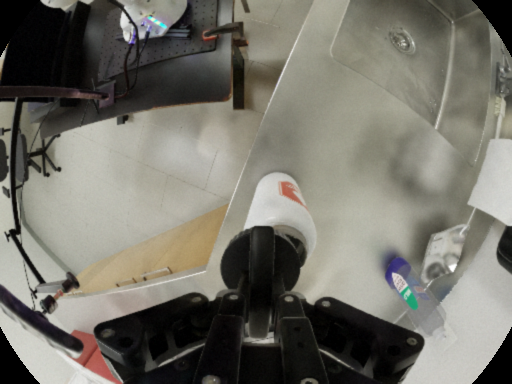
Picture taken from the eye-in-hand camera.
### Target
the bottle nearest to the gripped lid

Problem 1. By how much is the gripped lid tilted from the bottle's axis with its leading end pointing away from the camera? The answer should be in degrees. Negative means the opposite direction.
15
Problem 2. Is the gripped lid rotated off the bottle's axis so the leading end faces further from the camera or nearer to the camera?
Further
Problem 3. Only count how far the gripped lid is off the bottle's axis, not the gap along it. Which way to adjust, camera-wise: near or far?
Far.
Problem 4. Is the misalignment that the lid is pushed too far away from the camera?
No
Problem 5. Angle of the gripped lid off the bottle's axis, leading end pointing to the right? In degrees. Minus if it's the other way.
-4
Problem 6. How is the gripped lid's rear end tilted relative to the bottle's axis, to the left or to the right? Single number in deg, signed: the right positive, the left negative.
4
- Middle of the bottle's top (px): [280, 257]
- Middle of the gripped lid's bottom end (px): [260, 261]
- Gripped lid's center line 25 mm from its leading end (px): [260, 272]
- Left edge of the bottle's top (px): [252, 256]
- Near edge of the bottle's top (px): [281, 233]
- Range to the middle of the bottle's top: 21.2 cm
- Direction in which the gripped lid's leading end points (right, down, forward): [0.01, -0.03, 1.00]
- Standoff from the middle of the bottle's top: 21 mm
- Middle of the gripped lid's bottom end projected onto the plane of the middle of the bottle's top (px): [261, 249]
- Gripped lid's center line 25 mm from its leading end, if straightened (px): [258, 279]
